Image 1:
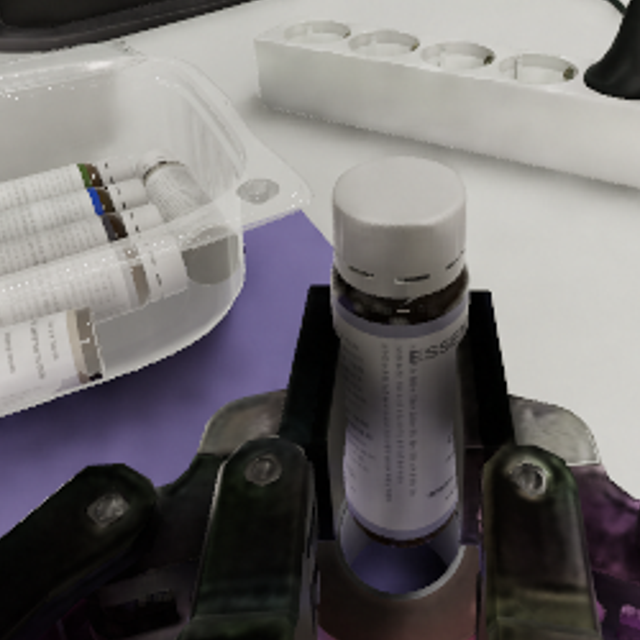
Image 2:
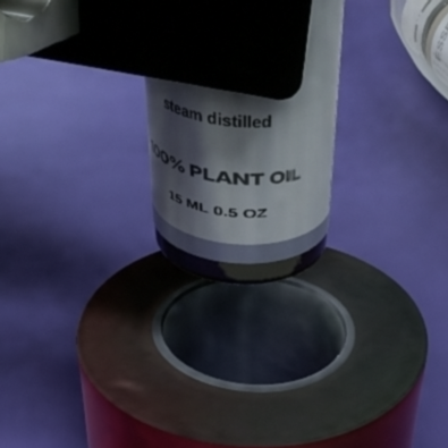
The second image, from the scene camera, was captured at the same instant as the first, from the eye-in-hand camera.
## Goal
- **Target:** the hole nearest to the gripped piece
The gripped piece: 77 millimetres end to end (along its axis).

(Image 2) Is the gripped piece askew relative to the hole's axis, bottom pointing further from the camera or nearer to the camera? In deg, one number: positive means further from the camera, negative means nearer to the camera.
-1
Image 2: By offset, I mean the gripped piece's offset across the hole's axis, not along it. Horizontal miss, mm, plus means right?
-1.7 mm
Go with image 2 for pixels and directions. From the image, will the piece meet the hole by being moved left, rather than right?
No
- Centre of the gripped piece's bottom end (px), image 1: (402, 496)
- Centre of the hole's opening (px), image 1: (400, 530)
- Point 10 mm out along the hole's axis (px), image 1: (401, 502)
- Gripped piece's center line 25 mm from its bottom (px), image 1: (401, 414)
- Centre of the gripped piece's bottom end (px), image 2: (242, 242)
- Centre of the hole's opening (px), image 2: (253, 327)
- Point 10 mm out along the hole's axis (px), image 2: (254, 270)
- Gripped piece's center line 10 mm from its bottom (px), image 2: (242, 176)
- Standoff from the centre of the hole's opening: 14.5 mm
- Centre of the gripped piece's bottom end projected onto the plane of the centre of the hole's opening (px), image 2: (242, 327)
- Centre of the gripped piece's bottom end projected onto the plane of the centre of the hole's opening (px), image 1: (401, 537)
